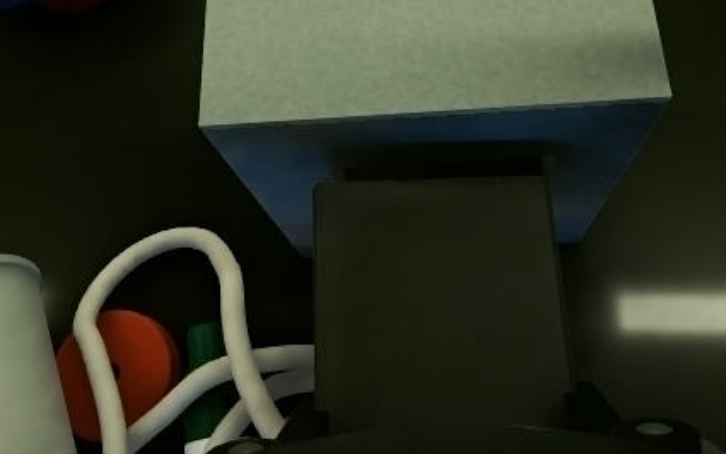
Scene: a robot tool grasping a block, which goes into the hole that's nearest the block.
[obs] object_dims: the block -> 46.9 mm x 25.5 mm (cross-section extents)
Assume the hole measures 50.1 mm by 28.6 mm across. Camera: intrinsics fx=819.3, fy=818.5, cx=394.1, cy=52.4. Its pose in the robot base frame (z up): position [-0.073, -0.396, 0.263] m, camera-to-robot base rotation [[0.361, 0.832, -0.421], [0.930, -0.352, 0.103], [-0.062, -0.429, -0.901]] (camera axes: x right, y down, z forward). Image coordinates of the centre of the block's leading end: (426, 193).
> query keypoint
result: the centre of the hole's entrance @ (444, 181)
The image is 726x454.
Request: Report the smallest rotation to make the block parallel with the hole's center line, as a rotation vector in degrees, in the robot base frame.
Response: [-1, -2, 0]
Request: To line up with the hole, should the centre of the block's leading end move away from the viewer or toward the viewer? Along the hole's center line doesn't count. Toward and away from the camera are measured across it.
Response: away
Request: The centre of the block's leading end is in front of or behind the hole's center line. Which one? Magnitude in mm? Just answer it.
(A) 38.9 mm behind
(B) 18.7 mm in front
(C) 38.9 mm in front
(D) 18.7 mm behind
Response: B
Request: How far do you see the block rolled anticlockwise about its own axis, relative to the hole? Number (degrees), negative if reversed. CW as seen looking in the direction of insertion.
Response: -7
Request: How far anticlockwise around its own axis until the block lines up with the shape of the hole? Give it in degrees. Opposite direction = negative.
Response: 7
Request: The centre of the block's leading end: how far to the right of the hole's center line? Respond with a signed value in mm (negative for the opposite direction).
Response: -4.0
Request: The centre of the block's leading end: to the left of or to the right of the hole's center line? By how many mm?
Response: left, 4.0 mm
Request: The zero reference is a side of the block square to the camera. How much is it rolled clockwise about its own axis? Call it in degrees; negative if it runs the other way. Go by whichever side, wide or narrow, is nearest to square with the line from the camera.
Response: 6
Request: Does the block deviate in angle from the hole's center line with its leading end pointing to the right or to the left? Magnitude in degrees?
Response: 0°
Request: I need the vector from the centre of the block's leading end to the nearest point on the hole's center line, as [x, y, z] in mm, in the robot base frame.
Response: [1.3, 3.9, -18.7]
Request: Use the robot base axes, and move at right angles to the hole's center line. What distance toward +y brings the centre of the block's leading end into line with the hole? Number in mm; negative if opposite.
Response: 3.9
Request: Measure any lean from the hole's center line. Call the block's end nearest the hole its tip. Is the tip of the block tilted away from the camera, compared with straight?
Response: No
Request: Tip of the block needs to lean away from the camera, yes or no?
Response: Yes
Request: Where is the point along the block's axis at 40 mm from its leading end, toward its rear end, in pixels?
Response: (440, 399)
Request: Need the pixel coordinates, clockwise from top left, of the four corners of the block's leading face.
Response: (312, 180), (550, 173), (524, 203), (316, 210)
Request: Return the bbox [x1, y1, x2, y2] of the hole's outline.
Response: [329, 155, 558, 203]
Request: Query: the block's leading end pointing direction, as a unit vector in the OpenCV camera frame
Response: [-0.05, -0.91, 0.40]
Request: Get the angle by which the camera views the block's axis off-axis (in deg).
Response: 76°
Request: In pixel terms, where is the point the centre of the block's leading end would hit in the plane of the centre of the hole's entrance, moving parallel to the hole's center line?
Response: (424, 157)
